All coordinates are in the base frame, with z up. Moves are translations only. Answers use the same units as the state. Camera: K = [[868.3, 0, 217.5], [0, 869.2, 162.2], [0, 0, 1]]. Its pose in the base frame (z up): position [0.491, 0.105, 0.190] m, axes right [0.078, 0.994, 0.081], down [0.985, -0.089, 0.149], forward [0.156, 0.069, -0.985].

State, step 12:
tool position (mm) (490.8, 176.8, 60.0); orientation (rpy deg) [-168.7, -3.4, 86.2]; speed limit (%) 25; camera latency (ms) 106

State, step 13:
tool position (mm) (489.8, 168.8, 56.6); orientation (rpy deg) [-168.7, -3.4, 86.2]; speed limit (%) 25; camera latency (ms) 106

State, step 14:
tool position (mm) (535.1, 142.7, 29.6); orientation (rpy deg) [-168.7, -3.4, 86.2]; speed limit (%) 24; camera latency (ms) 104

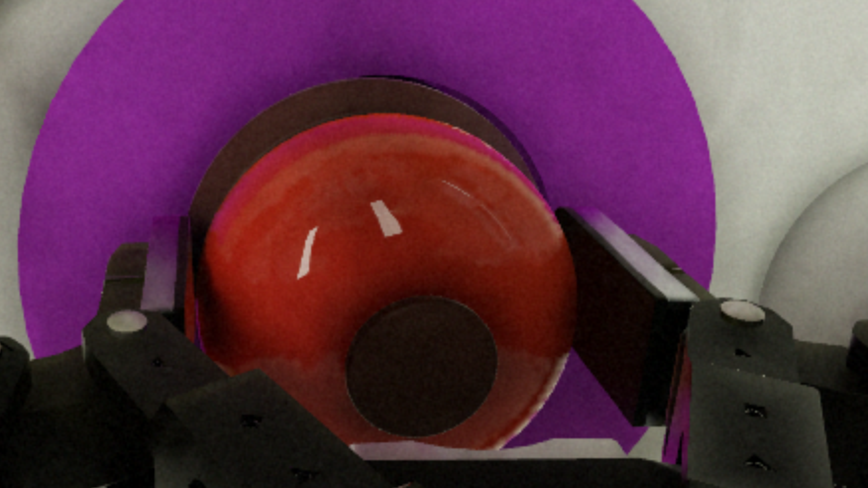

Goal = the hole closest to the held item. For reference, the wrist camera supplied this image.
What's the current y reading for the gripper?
142.7 mm

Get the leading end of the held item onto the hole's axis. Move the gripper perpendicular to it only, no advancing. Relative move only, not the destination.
(1.5, 4.7, 0.0)

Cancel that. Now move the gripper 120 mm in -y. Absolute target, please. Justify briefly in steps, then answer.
Now at (535.1, 142.7, 29.6)
Move by (0.0, -120.0, 0.0)
x: 535.1 + 0.0 = 535.1
y: 142.7 - 120.0 = 22.7
z: 29.6 + 0.0 = 29.6
Final answer: (535.1, 22.7, 29.6)
